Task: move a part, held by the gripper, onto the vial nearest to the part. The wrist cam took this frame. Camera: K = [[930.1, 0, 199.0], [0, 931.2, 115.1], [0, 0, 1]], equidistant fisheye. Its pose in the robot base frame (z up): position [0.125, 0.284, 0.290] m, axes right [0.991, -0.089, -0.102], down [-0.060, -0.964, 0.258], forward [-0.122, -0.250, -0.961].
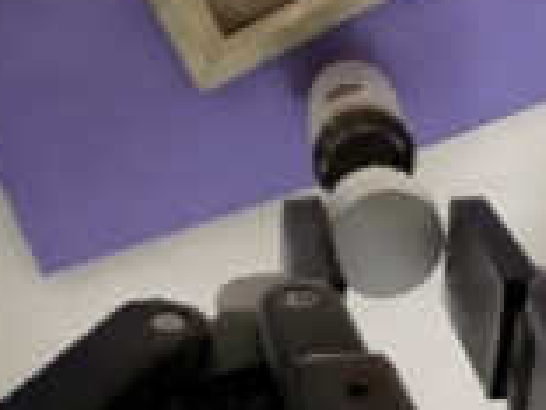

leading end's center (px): (375, 217)
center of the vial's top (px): (367, 172)
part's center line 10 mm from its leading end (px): (383, 238)
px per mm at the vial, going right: 4.6
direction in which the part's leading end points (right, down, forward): [0.02, -0.27, 0.96]
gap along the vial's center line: 27.5 mm
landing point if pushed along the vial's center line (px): (365, 171)
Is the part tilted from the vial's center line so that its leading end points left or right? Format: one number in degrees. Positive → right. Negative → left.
-4
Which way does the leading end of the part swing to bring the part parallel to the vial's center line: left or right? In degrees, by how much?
right, 4°
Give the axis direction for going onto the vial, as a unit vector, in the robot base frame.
[0.00, 0.00, -1.00]
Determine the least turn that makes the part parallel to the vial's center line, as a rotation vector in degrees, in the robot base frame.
[-1, -4, 0]
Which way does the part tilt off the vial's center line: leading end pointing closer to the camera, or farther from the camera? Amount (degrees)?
closer, 2°
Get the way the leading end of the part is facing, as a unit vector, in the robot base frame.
[-0.08, 0.02, -1.00]
